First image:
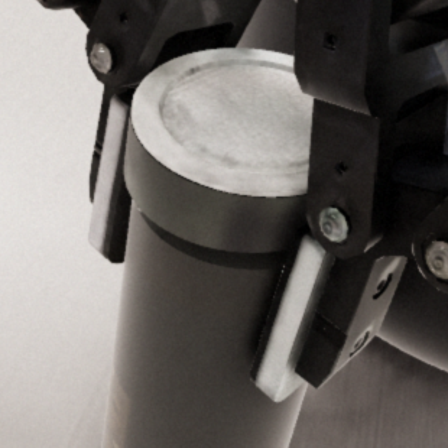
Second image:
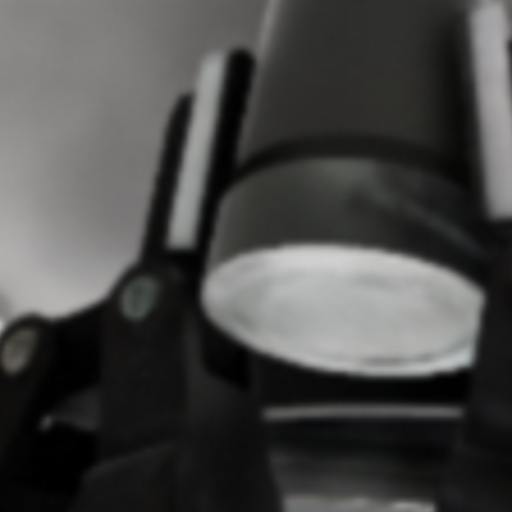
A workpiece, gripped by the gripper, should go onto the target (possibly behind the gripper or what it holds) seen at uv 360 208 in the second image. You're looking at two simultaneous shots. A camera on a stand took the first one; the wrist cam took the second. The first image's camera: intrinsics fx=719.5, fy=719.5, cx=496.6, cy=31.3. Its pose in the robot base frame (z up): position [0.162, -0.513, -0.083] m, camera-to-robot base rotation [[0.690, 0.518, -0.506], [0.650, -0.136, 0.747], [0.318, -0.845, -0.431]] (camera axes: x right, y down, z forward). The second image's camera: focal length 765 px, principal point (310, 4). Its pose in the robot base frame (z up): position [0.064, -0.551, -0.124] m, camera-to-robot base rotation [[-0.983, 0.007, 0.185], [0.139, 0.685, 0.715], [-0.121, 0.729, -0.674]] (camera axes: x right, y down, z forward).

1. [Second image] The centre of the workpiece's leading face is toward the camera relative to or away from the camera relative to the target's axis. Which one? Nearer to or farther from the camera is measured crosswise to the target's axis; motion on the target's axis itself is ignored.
toward

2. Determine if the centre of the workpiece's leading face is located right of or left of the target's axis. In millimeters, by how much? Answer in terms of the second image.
left, 0.1 mm

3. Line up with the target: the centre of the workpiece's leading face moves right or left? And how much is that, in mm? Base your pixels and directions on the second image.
right, 0.1 mm
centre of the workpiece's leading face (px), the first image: (249, 167)
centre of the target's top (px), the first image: (254, 186)
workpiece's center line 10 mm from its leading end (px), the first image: (259, 124)
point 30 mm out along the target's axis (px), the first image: (285, 53)
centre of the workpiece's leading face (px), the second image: (357, 233)
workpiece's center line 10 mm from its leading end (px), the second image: (351, 301)
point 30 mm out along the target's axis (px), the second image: (342, 425)
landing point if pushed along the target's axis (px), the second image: (360, 202)
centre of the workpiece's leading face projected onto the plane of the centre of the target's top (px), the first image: (245, 188)

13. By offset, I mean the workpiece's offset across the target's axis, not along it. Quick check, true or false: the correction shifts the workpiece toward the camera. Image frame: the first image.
False

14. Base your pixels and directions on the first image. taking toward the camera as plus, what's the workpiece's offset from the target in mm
+1.1 mm
